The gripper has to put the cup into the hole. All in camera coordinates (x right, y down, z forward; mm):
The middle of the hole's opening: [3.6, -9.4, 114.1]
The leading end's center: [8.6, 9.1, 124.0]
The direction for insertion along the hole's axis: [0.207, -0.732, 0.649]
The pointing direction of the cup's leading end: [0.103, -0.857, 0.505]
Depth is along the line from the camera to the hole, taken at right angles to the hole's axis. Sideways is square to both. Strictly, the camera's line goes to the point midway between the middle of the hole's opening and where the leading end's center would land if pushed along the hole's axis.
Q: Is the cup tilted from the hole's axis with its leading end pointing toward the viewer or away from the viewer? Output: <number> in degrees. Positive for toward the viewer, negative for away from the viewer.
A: +10
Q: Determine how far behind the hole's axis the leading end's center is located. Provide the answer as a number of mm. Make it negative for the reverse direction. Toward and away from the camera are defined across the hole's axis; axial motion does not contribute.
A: +18.8
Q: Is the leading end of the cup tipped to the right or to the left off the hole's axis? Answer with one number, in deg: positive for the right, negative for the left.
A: -7
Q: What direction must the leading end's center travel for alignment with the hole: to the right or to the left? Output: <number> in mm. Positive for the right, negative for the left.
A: -8.7
